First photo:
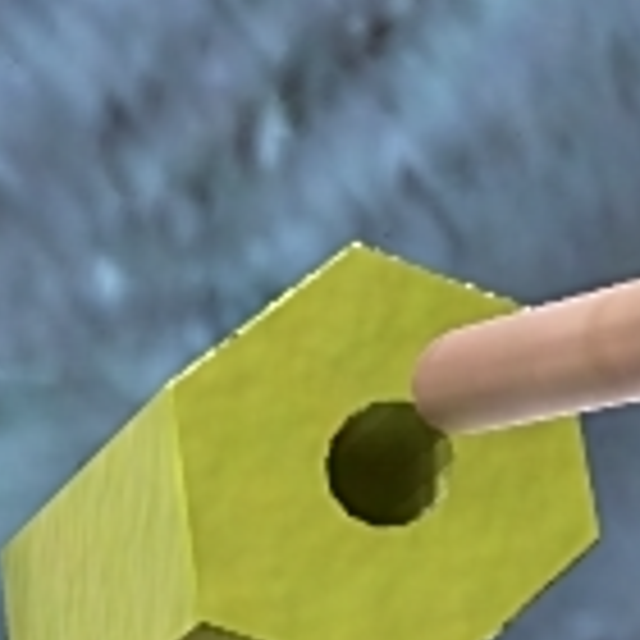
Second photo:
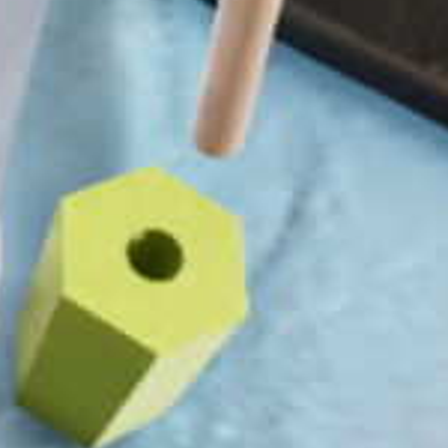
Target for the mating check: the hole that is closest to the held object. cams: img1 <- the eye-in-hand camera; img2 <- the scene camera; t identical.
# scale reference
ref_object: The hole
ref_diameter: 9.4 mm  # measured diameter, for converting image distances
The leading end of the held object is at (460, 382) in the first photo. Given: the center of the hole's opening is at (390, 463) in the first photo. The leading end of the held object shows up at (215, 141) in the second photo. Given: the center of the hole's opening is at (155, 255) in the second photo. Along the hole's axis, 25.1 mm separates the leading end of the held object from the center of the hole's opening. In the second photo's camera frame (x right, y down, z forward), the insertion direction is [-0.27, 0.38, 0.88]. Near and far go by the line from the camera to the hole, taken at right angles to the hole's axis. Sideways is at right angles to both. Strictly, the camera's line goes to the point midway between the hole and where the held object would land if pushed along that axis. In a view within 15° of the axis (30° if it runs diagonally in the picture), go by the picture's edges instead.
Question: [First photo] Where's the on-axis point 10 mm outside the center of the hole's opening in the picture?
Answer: (437, 425)
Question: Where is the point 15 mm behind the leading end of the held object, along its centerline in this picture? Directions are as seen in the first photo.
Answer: (533, 365)
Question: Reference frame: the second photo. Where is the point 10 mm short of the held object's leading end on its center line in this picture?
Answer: (229, 84)
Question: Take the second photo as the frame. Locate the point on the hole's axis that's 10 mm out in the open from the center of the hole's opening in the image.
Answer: (174, 221)
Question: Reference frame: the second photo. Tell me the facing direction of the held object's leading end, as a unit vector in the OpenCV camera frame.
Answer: [-0.12, 0.53, 0.84]
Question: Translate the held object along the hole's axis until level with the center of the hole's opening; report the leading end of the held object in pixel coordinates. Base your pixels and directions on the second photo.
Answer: (162, 236)
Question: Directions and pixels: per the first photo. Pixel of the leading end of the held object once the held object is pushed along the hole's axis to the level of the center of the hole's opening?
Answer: (341, 481)
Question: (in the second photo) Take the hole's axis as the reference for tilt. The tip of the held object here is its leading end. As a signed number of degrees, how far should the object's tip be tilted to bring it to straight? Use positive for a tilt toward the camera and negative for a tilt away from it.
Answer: -4°
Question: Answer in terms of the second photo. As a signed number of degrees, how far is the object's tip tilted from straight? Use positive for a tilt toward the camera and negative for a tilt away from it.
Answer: +4°
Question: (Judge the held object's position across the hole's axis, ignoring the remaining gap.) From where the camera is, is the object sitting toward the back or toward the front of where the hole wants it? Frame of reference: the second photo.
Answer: back
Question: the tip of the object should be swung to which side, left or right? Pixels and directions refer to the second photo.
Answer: left
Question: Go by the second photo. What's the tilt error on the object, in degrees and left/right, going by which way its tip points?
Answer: 11° right
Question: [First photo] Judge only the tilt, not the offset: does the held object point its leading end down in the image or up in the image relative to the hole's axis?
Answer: Up
